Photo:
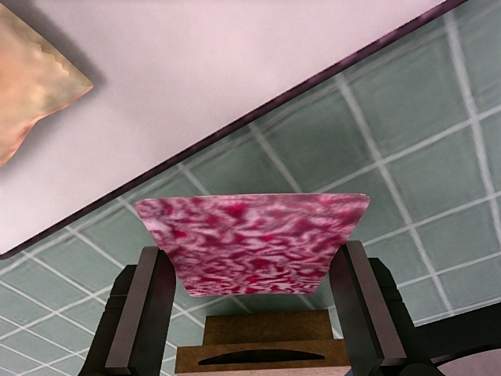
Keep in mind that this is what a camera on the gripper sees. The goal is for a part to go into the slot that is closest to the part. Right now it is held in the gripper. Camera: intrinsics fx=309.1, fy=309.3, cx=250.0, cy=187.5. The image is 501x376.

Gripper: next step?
Tilt the part's back end 7 deg left and 4 deg up in the image, pivoting on its leading end. Shift the part 2.14 cm down in the image. Then push it straight in.

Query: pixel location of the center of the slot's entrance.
[260, 355]

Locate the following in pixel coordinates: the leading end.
[252, 294]

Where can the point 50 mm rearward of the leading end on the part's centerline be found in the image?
[252, 253]

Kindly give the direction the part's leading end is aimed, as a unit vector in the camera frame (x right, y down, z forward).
[0.00, 0.55, 0.83]

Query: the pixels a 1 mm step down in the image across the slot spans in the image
2.3

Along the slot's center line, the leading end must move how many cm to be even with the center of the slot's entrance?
Hard to tell from nearly end-on: about 2.00 to 3.80 cm. A side view would help.

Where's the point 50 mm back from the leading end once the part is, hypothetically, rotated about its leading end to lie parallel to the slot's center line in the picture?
[235, 244]

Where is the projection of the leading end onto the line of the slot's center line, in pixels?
[254, 345]
